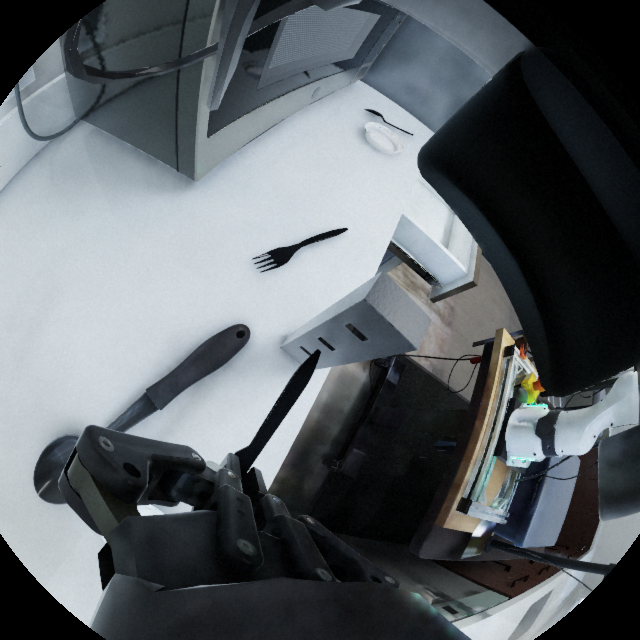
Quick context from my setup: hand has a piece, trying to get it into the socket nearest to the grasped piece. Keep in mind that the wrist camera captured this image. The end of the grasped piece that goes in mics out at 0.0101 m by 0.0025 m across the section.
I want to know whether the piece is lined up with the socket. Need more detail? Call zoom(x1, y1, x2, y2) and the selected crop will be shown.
zoom(250, 300, 350, 400)
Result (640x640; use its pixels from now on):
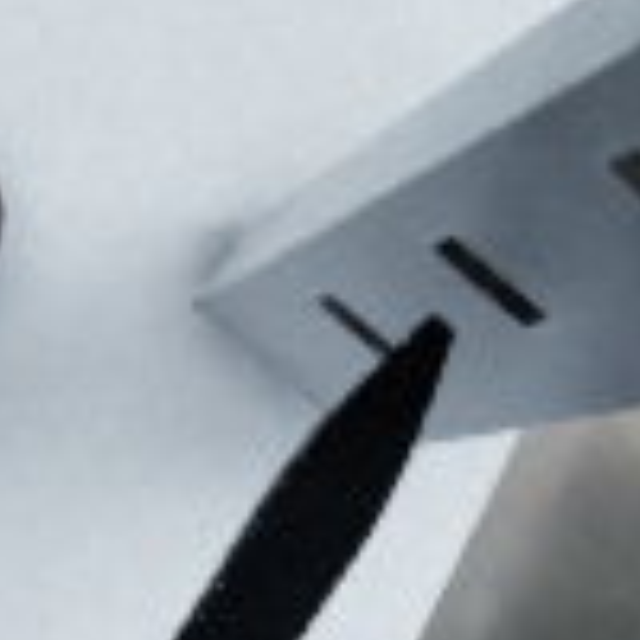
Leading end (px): (442, 323)
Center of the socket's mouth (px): (489, 282)
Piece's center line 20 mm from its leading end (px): (362, 449)
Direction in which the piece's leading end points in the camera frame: [0.46, -0.66, 0.59]
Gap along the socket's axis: 5.1 mm
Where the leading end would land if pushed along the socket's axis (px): (465, 291)
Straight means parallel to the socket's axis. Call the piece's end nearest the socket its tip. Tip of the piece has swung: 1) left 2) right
1
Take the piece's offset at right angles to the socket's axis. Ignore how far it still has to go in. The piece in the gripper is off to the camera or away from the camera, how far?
Away from the camera, 7.1 mm.
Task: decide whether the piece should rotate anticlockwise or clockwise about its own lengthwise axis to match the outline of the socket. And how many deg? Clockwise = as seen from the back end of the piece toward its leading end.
Unclear from this view: probably between 4° anticlockwise and 40° anticlockwise. I'd look again from closer, or from another side.
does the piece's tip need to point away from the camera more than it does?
no
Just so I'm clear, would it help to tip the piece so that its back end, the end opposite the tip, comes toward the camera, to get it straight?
No
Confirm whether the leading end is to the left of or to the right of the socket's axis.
Left
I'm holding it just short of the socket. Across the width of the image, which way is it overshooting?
To the left.
